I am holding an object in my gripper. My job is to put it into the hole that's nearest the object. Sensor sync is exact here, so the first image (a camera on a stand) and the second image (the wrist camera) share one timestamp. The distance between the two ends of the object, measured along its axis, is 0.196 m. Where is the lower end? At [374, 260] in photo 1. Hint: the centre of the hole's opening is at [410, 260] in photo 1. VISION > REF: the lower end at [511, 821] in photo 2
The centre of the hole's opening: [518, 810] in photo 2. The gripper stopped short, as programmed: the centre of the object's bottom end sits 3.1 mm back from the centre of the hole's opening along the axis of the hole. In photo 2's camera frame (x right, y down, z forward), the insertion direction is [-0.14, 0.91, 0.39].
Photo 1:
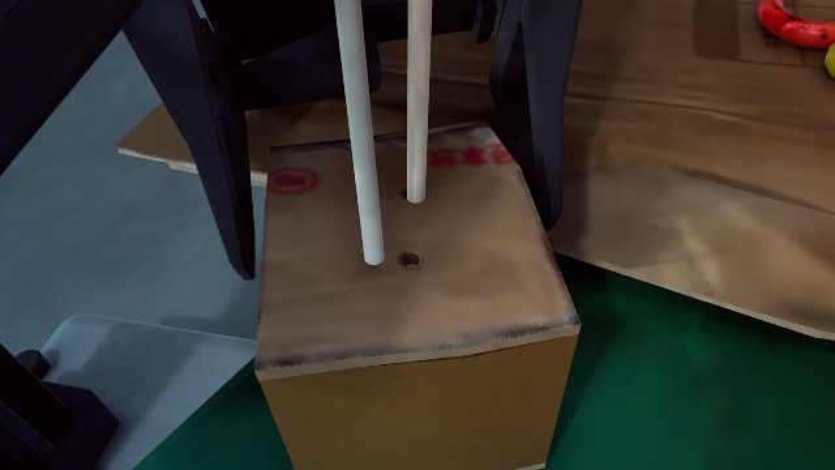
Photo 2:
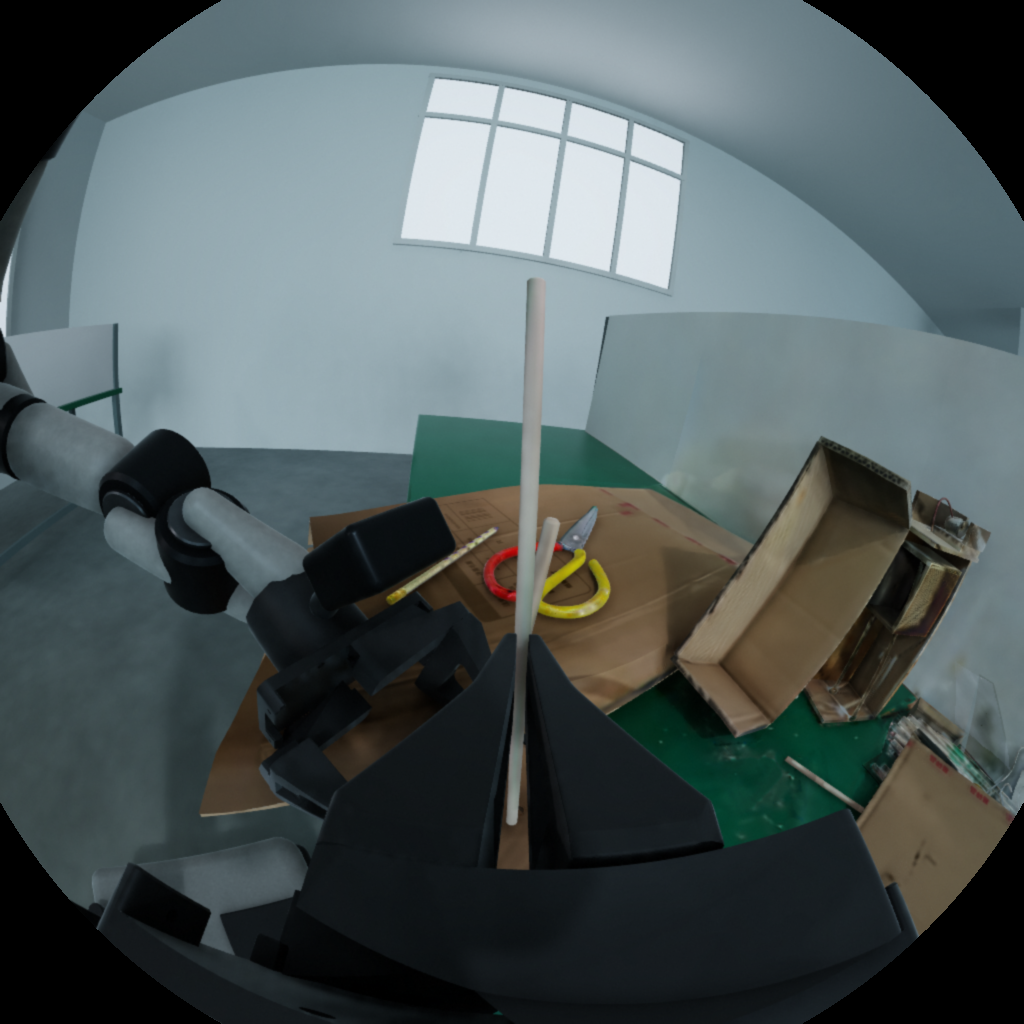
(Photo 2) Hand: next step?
Swing the object's tail end 8° right and 4° towards the camera, pivoting on its lower end. Move the object 1.1 mm right and 8.5 mm away from the camera. Then slide it straight in.
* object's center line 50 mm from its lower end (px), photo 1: [353, 55]
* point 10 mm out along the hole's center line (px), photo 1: [407, 232]
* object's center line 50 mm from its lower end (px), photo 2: [515, 754]
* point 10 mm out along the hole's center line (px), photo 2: [522, 801]
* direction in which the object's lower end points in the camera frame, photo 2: [-0.03, 0.96, 0.28]
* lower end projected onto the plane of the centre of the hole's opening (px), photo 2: [510, 824]
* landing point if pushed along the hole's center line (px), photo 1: [376, 268]
